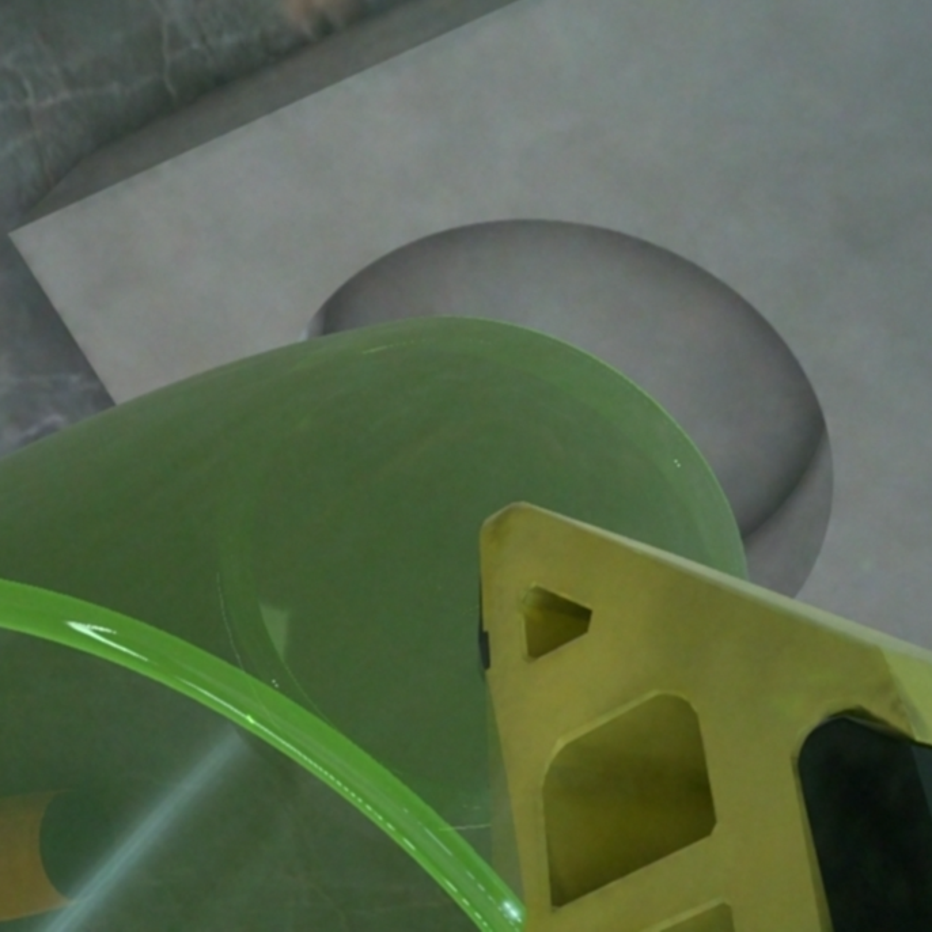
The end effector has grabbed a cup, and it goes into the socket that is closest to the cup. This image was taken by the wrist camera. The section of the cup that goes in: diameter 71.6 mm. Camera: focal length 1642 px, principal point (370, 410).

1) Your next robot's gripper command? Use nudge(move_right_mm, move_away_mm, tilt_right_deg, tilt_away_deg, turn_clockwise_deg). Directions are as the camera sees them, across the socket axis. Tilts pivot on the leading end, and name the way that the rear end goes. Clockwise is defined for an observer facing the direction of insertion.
nudge(4.7, 7.8, 10, 8, 0)
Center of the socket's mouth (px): (542, 478)
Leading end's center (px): (474, 576)
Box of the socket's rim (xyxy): [271, 220, 831, 698]
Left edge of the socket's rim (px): (274, 404)
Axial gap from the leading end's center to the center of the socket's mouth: 35 mm
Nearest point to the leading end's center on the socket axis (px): (500, 640)
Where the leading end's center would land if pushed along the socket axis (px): (520, 420)
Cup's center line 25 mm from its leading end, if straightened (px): (431, 723)
